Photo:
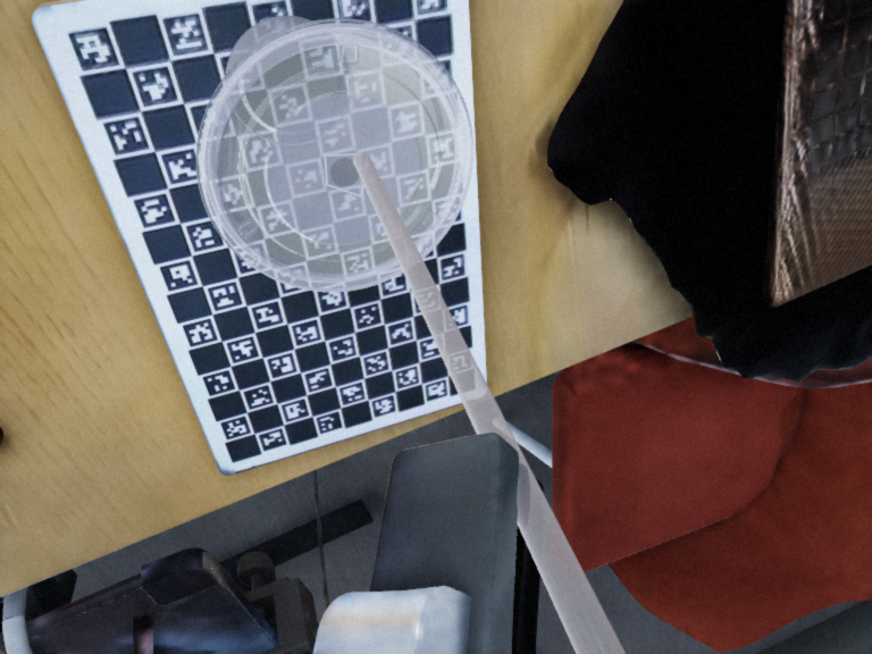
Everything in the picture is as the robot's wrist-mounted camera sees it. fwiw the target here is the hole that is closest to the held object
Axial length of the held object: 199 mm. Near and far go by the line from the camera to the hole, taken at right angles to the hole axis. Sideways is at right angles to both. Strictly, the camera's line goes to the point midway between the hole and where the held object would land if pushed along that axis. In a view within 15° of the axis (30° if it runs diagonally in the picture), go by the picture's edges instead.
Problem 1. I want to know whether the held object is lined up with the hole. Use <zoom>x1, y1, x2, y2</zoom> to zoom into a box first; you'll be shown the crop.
<zoom>290, 70, 430, 210</zoom>
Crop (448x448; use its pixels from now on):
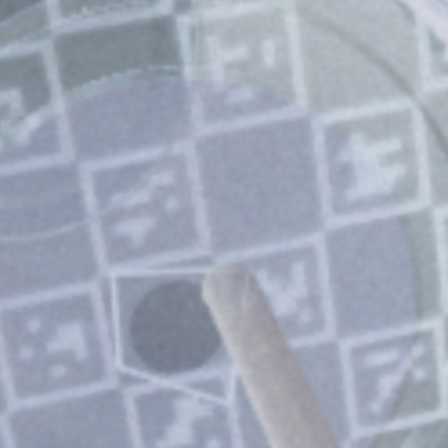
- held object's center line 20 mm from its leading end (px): (266, 363)
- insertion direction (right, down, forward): [-0.31, -0.55, 0.78]
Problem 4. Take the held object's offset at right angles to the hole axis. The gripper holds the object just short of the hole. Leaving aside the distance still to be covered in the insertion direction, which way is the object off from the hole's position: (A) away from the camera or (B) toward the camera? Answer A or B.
B
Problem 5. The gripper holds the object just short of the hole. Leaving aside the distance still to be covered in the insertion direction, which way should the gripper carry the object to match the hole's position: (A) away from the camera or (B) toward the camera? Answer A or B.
A
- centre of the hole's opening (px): (192, 330)
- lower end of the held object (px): (230, 288)
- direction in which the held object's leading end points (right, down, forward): [-0.26, -0.56, 0.78]
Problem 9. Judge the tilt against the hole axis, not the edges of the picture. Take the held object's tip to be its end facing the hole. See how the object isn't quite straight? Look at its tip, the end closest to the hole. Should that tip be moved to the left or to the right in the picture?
Left
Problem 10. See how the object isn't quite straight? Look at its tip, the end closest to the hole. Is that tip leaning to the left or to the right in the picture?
Right
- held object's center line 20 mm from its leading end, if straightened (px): (276, 360)
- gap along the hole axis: 14.6 mm
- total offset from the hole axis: 10.2 mm
